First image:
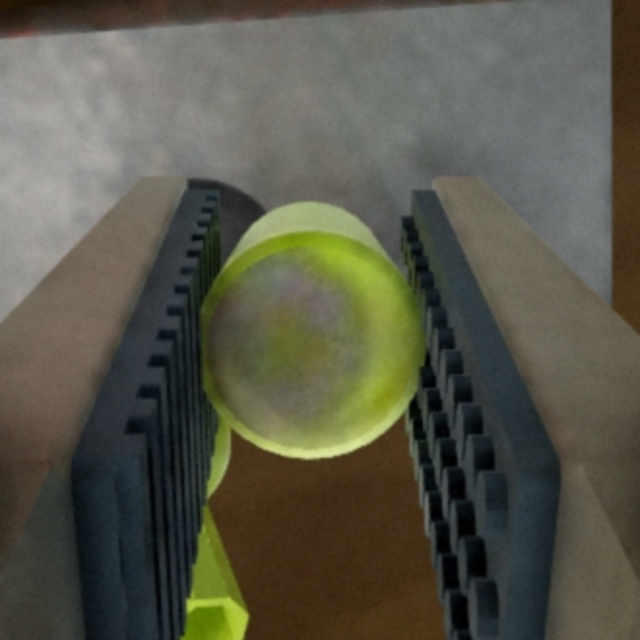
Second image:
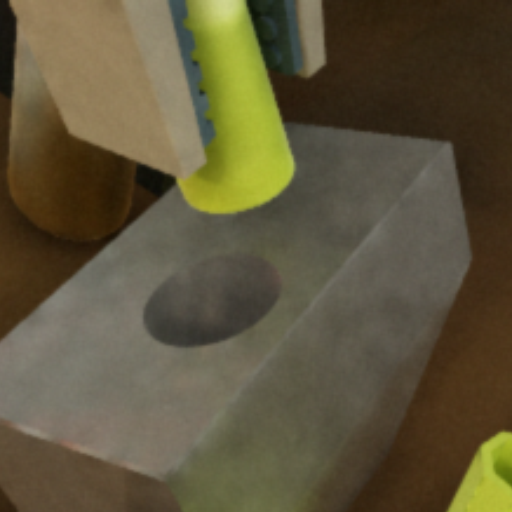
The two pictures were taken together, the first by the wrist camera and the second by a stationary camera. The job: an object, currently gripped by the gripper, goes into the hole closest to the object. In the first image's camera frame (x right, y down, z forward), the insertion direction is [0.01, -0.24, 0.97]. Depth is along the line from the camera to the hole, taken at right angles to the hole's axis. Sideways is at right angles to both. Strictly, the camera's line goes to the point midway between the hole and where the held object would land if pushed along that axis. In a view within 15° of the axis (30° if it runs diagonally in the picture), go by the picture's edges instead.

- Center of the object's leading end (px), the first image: (308, 281)
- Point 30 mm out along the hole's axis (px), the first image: (168, 310)
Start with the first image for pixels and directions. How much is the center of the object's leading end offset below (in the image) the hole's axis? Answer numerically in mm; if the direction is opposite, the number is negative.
0
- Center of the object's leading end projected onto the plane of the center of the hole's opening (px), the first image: (307, 268)
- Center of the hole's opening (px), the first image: (197, 271)
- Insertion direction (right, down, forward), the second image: [0.16, 0.73, 0.66]
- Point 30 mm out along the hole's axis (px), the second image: (135, 118)
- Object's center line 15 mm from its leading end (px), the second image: (207, 91)
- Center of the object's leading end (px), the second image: (240, 182)
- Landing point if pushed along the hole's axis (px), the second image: (264, 247)
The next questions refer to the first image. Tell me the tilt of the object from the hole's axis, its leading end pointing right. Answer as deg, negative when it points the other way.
0
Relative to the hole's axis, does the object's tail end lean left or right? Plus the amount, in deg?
0 degrees
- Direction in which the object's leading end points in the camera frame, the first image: [0.01, -0.25, 0.97]
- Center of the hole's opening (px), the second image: (212, 298)
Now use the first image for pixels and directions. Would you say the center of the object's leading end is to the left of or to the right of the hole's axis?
Right
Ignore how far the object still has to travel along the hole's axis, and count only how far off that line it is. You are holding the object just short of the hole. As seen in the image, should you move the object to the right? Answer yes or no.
No
